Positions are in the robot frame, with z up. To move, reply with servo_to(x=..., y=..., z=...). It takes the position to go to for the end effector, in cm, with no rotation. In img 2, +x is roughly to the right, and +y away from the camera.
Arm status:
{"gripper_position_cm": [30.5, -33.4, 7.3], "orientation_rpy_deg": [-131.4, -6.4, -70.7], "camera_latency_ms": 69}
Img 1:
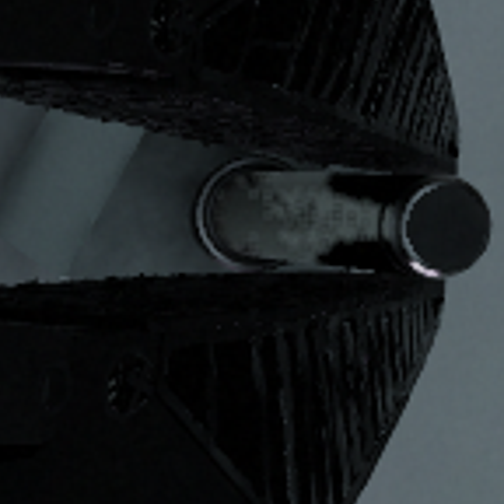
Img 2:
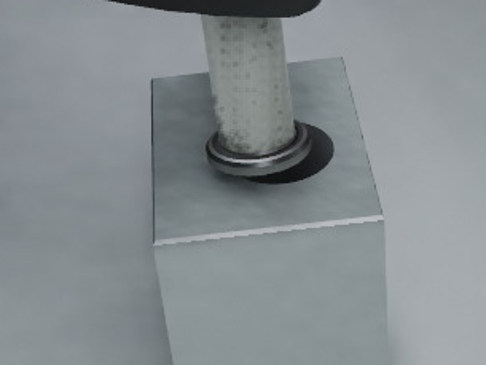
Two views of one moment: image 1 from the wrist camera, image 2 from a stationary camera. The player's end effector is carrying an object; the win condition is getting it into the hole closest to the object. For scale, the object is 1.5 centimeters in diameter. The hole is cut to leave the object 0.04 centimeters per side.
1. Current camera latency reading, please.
69 ms
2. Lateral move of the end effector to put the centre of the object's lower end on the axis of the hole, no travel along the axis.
servo_to(x=30.8, y=-33.2, z=7.3)
